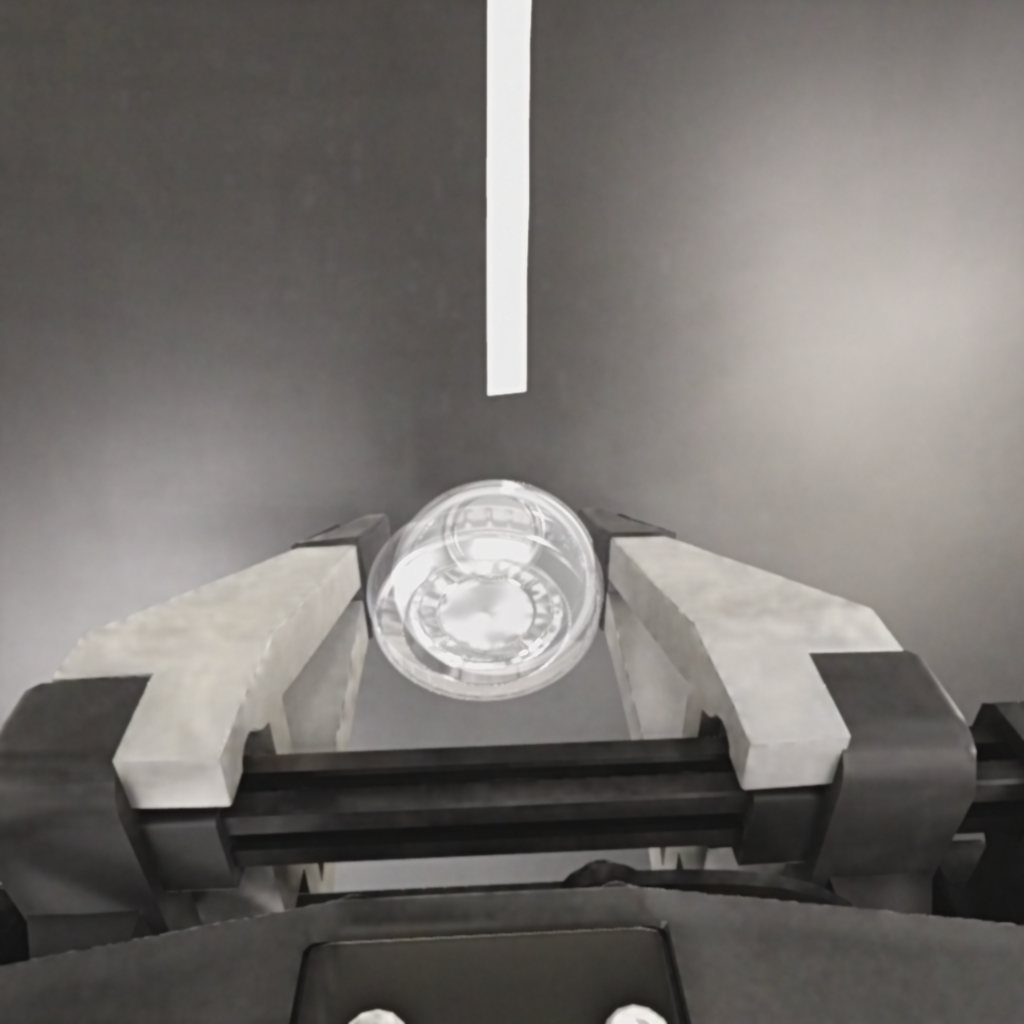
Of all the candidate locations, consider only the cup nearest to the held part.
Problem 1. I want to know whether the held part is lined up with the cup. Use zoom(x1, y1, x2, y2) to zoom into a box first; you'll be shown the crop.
zoom(350, 370, 720, 740)
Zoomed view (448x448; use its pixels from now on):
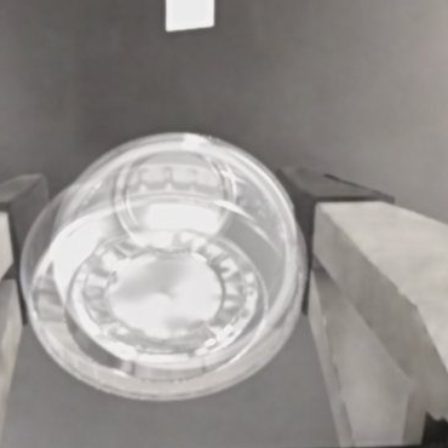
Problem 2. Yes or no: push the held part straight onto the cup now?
No. Tilt the held part's tail end 17° to the near side, pivoting on its leading end. Move the held part 2.1 mm right. Then guide it straight on.
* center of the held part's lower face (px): (165, 276)
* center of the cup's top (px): (177, 258)
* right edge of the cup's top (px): (304, 256)
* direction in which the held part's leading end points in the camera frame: [-0.05, -0.54, 0.84]
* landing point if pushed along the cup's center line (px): (165, 261)
